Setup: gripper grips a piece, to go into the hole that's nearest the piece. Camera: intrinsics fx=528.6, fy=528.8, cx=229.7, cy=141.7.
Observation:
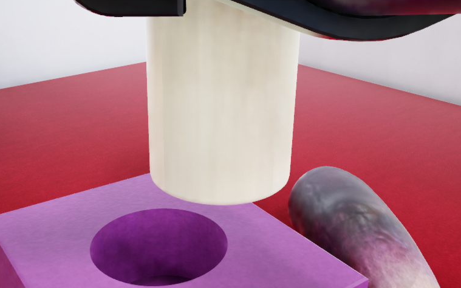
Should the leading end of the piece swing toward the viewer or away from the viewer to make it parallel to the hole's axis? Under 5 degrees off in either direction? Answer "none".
none
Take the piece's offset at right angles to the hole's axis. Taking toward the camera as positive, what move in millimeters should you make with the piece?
1.4 mm
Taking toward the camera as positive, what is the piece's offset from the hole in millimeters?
-1.4 mm
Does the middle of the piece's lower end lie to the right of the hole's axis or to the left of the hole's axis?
Right
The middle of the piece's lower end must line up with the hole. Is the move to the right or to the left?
Left
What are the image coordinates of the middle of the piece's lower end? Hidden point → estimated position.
(219, 174)
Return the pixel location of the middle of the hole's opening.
(159, 242)
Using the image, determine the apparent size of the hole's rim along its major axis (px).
138 px
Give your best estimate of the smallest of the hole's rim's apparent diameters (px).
77 px
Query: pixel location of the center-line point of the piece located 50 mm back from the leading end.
(222, 33)
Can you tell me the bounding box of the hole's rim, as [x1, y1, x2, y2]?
[89, 208, 227, 285]
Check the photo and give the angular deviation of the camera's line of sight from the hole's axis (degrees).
56 degrees
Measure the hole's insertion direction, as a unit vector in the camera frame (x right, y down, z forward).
[-0.03, 0.92, 0.39]
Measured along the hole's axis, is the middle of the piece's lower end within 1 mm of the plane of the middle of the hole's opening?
No
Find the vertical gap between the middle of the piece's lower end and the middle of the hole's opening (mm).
27.2 mm
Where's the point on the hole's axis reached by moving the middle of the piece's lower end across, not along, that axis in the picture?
(157, 176)
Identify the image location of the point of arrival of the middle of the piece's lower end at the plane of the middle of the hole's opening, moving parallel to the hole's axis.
(218, 239)
